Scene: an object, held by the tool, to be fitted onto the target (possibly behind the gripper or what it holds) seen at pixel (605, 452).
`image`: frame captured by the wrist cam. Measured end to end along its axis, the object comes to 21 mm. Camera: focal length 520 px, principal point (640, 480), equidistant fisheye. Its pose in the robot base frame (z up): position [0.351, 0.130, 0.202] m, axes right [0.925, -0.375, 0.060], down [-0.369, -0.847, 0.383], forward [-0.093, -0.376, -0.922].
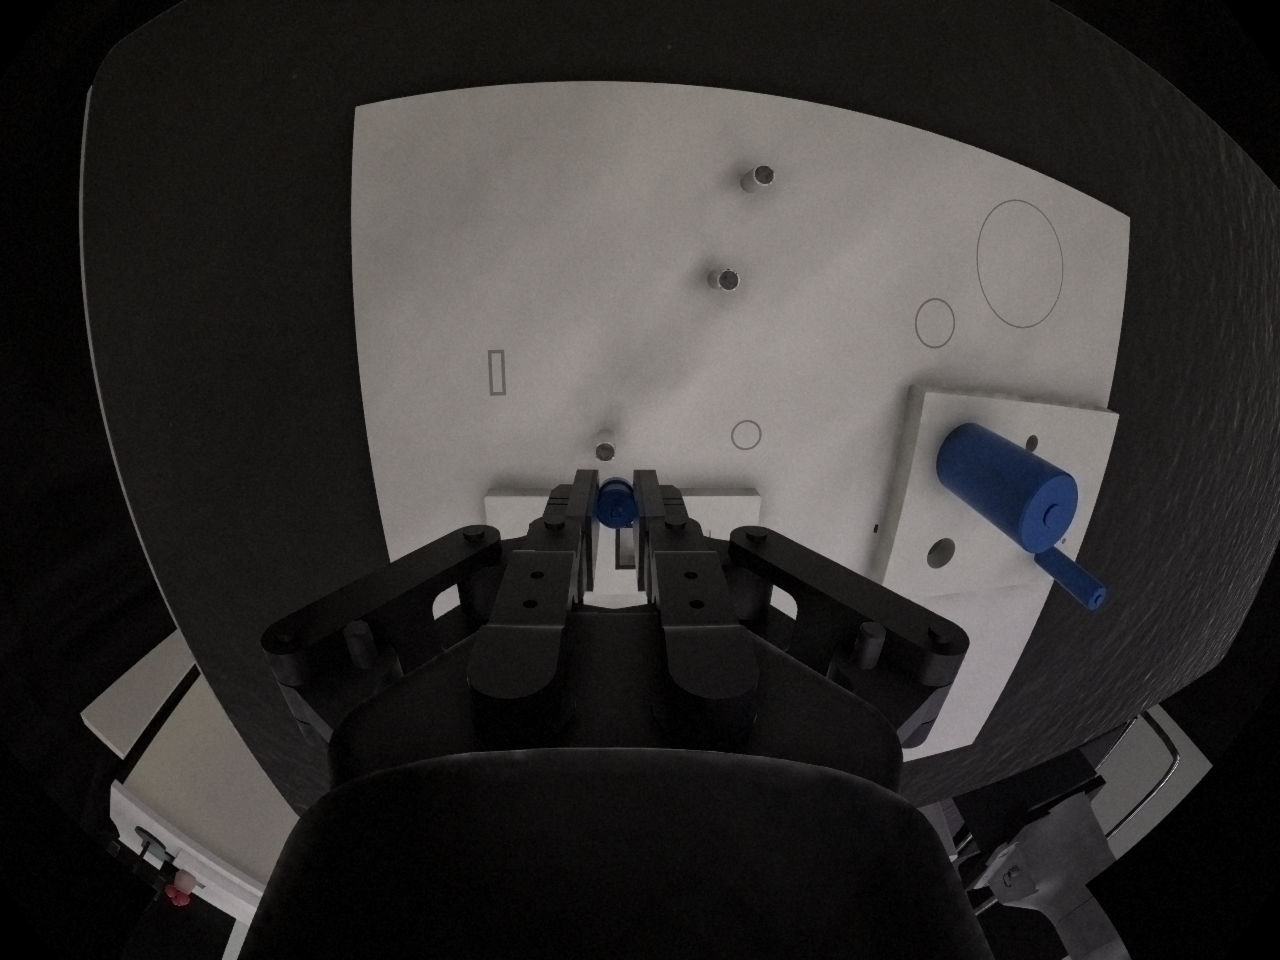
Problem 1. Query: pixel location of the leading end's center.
(616, 495)
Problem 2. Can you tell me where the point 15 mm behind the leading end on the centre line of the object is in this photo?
(615, 508)
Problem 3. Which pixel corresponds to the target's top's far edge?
(605, 462)
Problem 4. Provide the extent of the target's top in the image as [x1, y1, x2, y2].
[594, 441, 616, 462]
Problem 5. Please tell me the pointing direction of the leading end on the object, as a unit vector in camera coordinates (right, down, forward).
[-0.04, -0.24, 0.97]
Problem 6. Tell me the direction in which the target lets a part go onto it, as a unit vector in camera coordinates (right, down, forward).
[-0.06, -0.38, 0.92]
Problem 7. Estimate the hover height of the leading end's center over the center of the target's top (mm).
26 mm
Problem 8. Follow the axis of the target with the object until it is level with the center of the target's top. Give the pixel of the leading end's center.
(615, 466)
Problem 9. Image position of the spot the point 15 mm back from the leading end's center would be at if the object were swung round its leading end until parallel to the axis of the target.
(617, 515)
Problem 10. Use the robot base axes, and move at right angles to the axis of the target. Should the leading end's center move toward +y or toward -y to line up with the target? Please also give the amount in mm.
+y, 7 mm
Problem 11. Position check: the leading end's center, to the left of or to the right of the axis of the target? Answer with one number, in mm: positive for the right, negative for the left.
+4
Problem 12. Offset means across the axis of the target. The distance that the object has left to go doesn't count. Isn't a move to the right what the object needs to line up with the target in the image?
No
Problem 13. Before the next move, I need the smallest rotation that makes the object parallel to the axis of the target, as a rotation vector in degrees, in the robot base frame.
[9, -2, 0]
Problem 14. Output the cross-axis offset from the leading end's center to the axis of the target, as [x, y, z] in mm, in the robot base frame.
[-1.1, 6.6, 0.0]
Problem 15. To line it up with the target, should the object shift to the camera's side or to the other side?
the camera's side
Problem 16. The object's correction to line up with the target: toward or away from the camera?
Toward
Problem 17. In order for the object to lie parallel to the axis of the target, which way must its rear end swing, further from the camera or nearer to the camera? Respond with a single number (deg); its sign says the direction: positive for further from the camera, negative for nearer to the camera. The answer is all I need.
+9
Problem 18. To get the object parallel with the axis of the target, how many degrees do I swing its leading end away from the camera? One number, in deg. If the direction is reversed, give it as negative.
-9
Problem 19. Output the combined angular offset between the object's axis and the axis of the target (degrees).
9 deg
